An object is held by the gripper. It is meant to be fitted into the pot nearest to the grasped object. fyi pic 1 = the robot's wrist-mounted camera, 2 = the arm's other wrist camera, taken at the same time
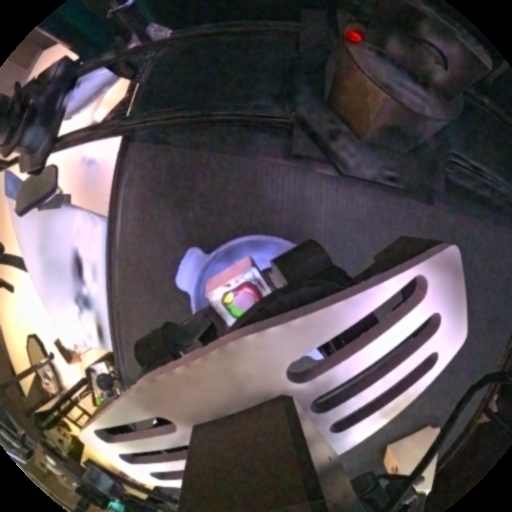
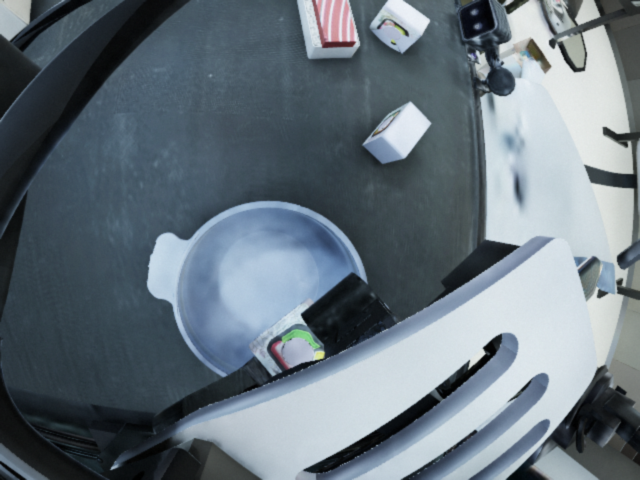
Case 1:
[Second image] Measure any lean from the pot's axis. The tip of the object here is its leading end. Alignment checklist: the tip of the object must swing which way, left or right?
left

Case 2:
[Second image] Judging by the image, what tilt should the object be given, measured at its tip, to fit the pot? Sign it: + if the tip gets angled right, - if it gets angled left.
-13°

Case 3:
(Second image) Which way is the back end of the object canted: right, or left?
It's canted left.

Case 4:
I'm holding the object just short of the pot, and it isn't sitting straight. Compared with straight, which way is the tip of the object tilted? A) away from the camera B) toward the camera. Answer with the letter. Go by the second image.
A

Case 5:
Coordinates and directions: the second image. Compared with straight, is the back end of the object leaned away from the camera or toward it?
Toward the camera

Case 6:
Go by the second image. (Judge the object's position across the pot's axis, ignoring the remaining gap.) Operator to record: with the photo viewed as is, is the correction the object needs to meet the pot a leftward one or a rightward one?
Leftward

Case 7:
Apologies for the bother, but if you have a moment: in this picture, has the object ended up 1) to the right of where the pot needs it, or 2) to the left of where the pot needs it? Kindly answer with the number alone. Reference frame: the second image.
1

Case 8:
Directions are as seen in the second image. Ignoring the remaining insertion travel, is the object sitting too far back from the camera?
Yes.

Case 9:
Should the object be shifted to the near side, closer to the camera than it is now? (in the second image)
Yes
